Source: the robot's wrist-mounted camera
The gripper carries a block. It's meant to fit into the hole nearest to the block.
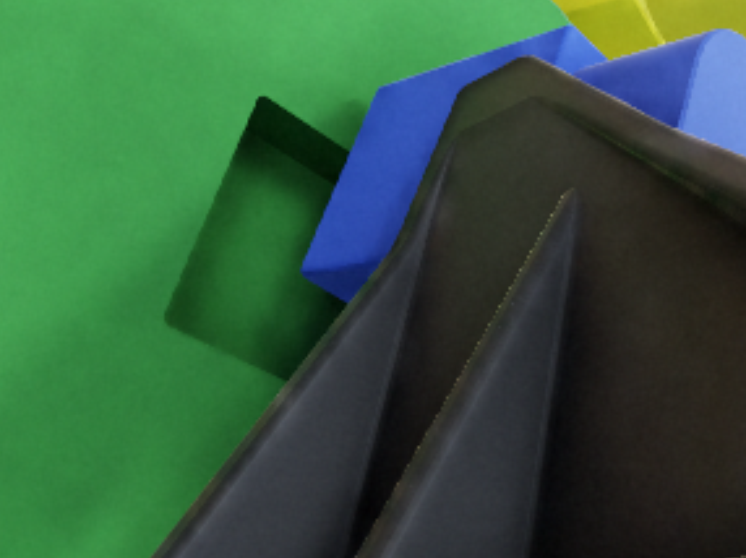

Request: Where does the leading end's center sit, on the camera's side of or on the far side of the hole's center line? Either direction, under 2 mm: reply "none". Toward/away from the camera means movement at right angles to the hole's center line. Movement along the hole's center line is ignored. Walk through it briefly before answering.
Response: Leading end at (493, 279), hole at (407, 310)
Gap along the axis ≈ 2.4 mm
Pushed straight in, it lands at (483, 282)
Its miss has a component of 79.4 px away from the camera
Scale that way ≈ 4.92 px/mm
Offset = 79.4 / 4.92 = 16.1 mm
Answer: Far side
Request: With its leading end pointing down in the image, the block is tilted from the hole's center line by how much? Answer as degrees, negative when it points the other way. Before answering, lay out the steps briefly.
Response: Leading end at (493, 279)
10 mm back along its center line: (539, 273)
If it were straight, that would be at (538, 268)
The difference has a component of 4.8 px down in the image
At about 6.6 px/mm, that's 4.8 / 6.6 = 0.7 mm
Its rear end leans asin(0.7 / 10) = 4° that way, so its leading end points up in the image
Answer: -4
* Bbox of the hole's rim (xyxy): [160, 92, 576, 498]
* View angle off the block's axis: 44°
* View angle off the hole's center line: 40°
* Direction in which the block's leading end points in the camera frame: [-0.76, 0.14, 0.63]
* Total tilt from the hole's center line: 4°
